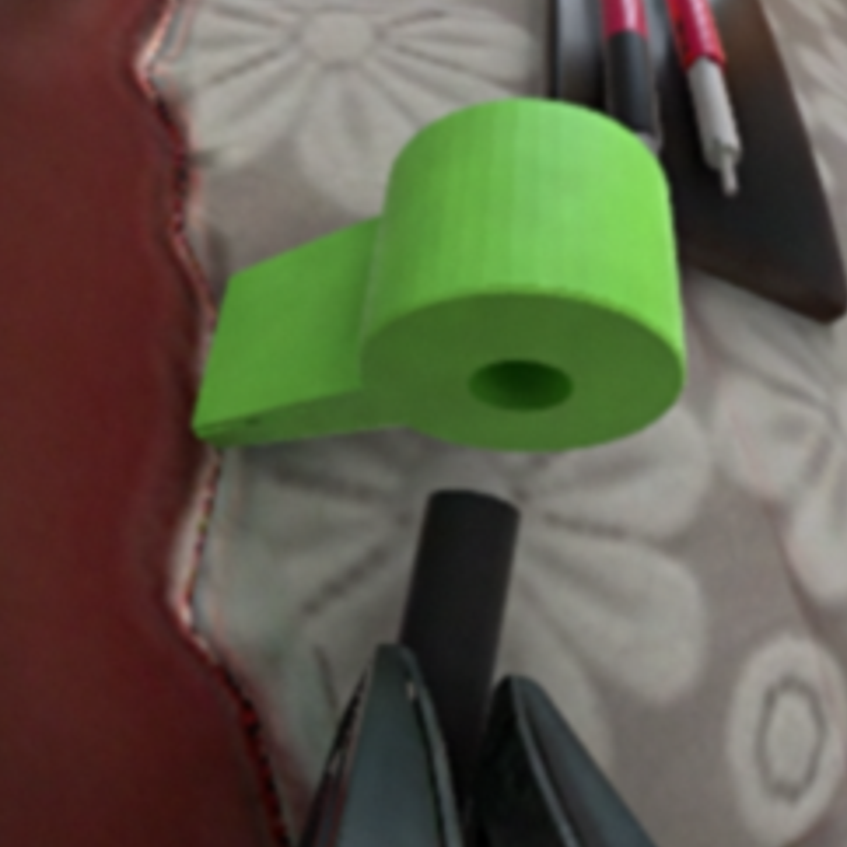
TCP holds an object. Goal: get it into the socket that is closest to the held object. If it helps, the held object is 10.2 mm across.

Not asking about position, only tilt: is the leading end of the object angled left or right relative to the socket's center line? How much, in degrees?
Right, 7 deg

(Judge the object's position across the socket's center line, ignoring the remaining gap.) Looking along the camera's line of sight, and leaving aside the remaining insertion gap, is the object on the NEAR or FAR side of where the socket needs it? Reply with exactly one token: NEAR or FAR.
FAR

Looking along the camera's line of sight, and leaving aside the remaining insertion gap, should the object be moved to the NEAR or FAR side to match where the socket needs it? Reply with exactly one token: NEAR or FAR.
NEAR

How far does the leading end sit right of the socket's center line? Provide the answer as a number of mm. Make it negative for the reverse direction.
-4.3

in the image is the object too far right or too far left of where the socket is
too far left

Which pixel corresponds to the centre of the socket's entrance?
(520, 387)

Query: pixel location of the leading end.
(473, 508)

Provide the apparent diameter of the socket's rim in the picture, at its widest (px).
107 px

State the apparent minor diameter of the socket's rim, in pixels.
51 px

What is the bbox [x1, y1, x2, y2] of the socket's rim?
[467, 360, 574, 411]

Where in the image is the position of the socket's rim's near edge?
(523, 360)

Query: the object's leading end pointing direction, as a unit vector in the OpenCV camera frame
[0.17, -0.91, 0.38]

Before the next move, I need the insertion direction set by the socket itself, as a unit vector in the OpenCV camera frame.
[0.06, -0.93, 0.37]

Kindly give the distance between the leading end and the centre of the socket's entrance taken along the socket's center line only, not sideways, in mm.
11.8 mm

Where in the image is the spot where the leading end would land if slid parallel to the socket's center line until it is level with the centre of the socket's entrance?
(480, 407)

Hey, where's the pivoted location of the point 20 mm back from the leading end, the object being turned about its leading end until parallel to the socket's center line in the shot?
(461, 700)
